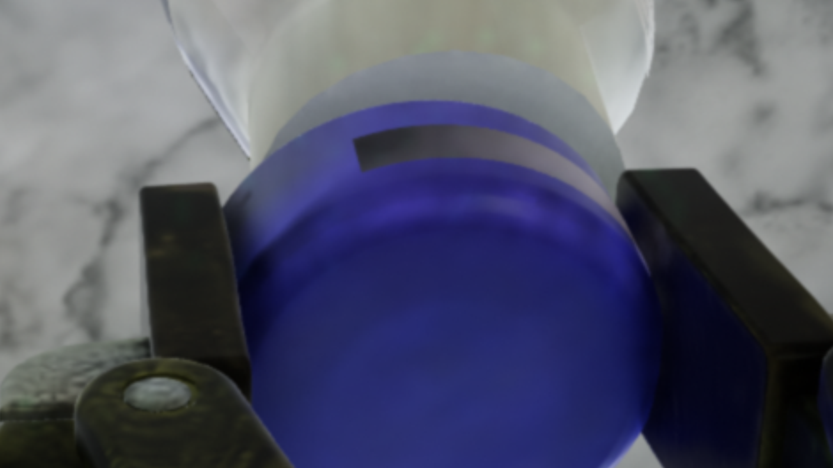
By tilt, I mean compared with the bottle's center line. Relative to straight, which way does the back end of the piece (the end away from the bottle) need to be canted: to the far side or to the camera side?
Far side
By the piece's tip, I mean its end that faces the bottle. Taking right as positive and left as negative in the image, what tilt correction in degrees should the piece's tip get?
5°
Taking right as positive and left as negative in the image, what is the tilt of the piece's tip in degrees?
-5°
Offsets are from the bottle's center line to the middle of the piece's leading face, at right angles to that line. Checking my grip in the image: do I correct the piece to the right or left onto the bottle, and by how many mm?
Right, 4.0 mm
